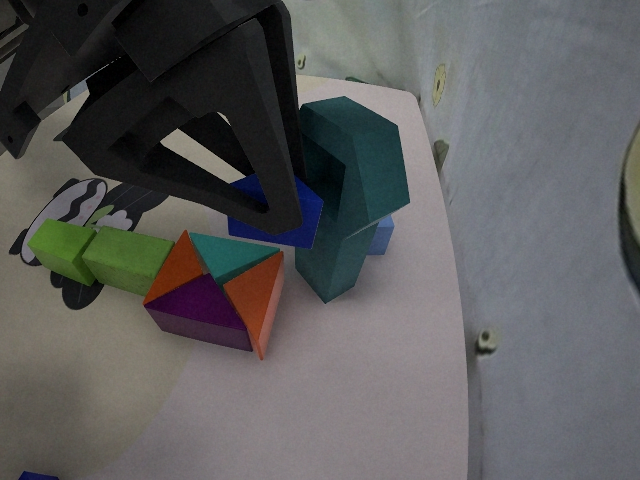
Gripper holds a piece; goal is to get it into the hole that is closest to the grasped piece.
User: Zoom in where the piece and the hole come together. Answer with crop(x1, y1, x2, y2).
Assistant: crop(210, 70, 430, 290)
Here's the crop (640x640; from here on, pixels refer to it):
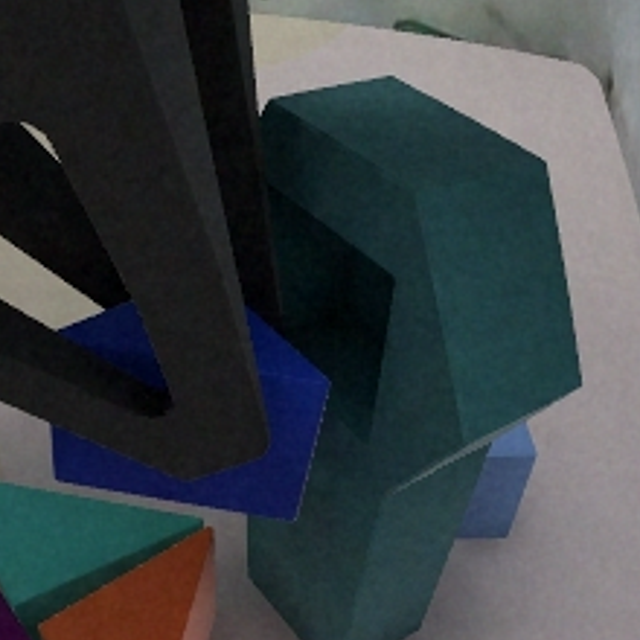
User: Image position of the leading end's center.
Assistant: [254, 397]
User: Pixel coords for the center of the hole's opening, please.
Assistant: [317, 313]
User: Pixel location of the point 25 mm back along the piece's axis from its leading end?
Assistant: [108, 465]
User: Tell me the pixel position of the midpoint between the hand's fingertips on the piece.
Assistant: [238, 408]
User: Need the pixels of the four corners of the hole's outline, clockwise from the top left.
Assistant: [266, 181], [395, 277], [368, 447], [258, 342]
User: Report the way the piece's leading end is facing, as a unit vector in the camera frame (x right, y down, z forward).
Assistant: [0.74, -0.41, 0.53]
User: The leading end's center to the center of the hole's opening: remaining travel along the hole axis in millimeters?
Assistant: 10 mm
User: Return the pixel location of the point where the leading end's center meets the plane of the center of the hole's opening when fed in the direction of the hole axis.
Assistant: [312, 373]
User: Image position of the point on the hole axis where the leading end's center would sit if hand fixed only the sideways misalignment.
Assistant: [257, 336]
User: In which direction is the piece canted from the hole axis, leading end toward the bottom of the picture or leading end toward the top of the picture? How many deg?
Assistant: up, 1 deg
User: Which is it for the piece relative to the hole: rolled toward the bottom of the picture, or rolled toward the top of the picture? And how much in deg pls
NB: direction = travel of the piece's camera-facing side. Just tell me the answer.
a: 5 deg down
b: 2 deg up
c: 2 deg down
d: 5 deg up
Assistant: a
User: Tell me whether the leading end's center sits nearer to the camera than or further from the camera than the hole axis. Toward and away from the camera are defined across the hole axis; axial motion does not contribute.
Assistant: further
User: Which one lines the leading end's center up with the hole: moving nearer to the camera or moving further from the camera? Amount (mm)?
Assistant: nearer, 8 mm
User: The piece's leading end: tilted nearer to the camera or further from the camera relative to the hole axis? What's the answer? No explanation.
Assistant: further
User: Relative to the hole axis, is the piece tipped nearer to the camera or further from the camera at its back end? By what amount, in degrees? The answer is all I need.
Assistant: nearer, 6 deg
